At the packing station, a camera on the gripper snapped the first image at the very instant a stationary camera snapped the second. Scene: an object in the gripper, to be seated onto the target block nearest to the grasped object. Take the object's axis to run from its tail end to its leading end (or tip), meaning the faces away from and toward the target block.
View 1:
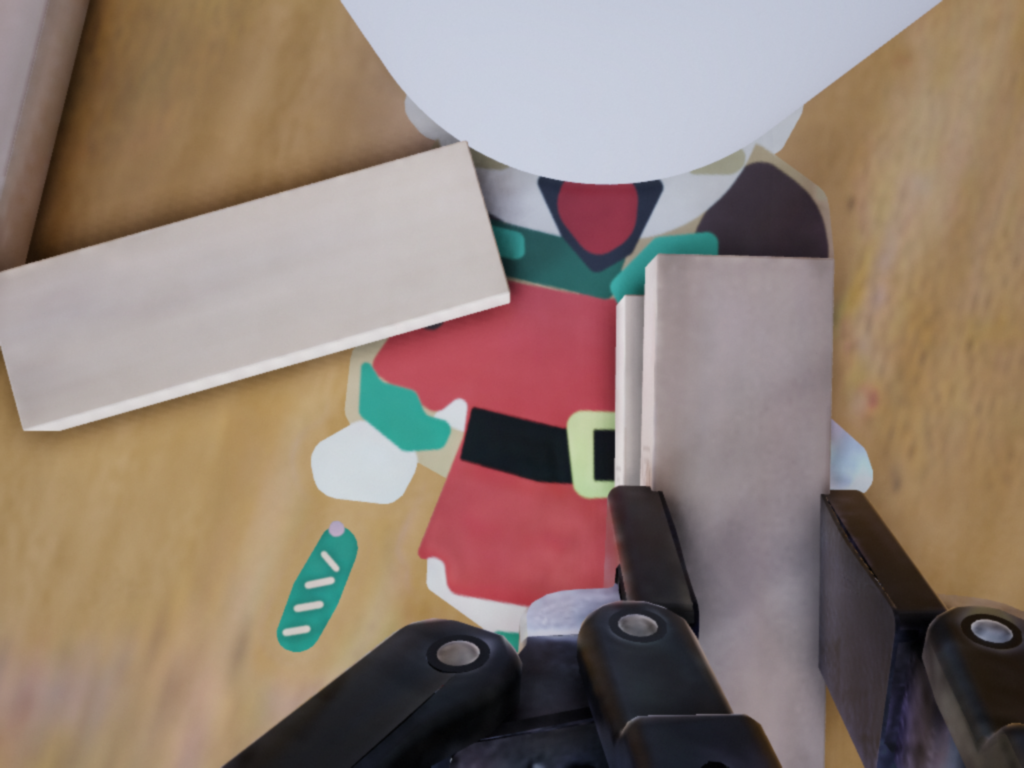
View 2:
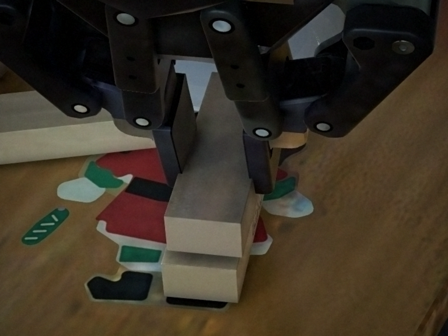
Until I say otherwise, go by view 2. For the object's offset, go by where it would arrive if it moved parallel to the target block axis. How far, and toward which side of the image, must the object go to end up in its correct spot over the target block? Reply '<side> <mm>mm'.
left 2.7mm
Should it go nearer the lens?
Yes
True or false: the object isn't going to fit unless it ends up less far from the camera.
True
